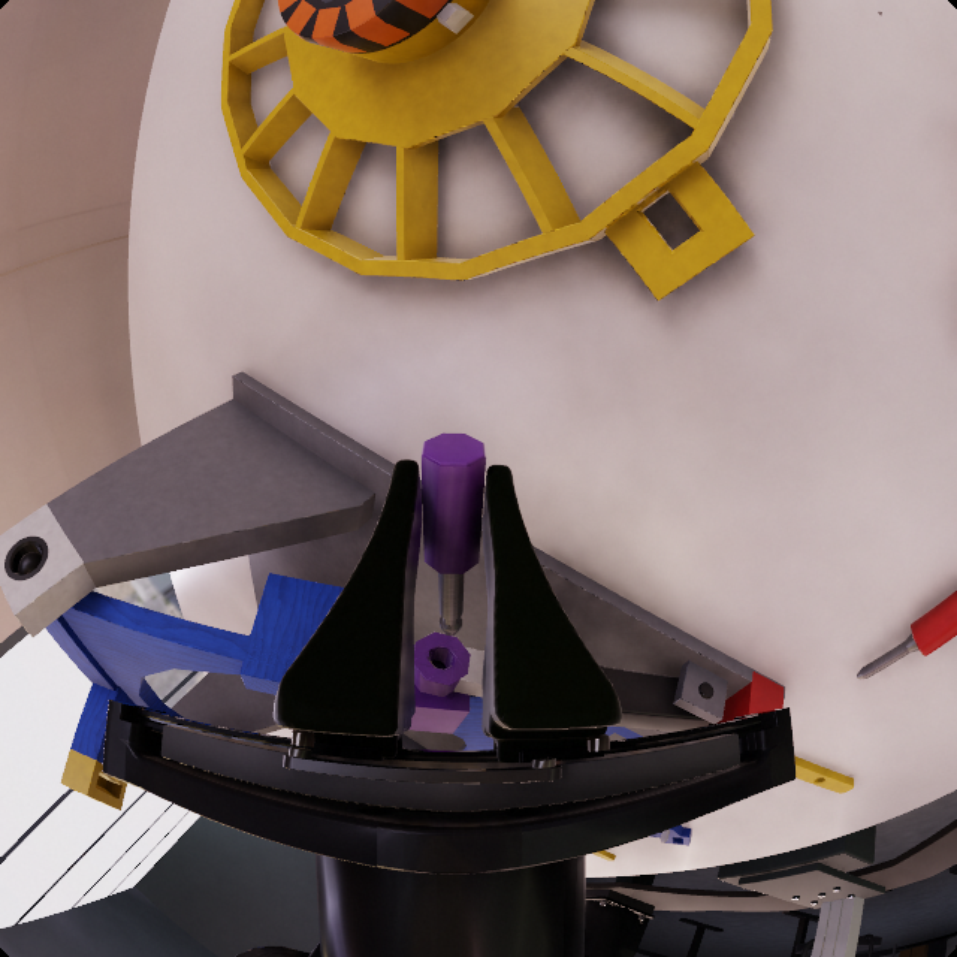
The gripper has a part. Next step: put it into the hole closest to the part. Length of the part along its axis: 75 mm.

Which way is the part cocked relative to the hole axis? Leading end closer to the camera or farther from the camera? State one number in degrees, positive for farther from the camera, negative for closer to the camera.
-0.7
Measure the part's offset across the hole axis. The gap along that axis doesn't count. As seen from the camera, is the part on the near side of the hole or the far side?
far
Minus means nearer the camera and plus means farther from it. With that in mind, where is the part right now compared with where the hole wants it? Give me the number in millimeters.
+2 mm
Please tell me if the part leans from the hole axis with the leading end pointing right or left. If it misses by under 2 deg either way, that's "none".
right
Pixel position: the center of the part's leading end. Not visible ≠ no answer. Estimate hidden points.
(450, 631)
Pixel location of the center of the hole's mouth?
(442, 658)
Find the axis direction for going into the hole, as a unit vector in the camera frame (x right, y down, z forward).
[-0.26, 0.76, 0.60]
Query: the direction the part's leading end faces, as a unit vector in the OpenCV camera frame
[-0.05, 0.83, 0.56]
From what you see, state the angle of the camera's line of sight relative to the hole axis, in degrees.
30.6 deg
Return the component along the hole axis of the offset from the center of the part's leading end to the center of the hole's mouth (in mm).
17 mm
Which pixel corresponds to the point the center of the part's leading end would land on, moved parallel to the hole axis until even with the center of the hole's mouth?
(441, 654)
